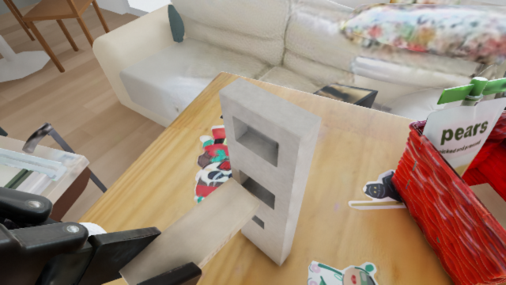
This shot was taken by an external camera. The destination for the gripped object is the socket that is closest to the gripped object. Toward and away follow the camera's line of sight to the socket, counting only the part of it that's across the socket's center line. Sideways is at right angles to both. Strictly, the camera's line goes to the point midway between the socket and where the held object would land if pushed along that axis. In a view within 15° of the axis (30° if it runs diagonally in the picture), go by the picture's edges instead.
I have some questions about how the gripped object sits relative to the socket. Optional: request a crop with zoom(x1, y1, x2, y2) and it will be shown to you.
zoom(140, 75, 350, 285)
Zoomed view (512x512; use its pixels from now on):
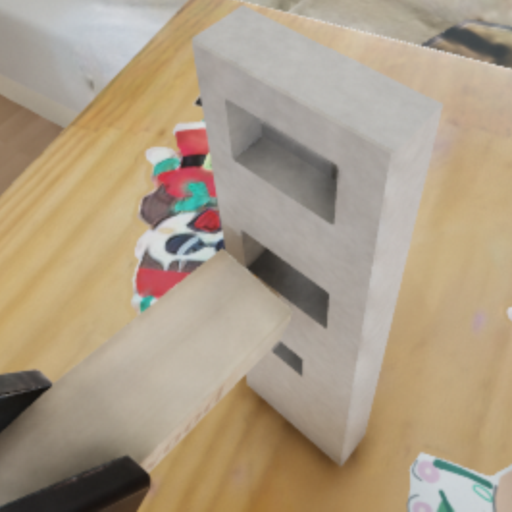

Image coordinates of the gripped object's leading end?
(252, 292)

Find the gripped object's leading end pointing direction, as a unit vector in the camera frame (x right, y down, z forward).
[0.64, -0.47, 0.61]

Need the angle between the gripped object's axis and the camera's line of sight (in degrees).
62 degrees

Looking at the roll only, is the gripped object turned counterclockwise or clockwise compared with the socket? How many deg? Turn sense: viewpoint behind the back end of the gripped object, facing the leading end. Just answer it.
clockwise, 9 degrees

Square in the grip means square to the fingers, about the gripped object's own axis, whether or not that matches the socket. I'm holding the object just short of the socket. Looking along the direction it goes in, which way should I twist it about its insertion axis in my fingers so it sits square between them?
Counterclockwise

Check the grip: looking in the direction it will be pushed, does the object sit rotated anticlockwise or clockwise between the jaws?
It sits rotated clockwise between the jaws.

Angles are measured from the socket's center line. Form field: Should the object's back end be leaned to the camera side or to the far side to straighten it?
The back end should be leaned 9° to the far side.

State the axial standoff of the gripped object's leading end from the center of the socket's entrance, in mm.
8.4 mm

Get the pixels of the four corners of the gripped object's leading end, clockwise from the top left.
(222, 246), (294, 310), (282, 337), (215, 276)

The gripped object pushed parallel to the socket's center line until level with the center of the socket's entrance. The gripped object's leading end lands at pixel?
(273, 271)

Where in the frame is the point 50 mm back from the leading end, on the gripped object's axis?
(98, 431)

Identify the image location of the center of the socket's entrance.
(283, 279)
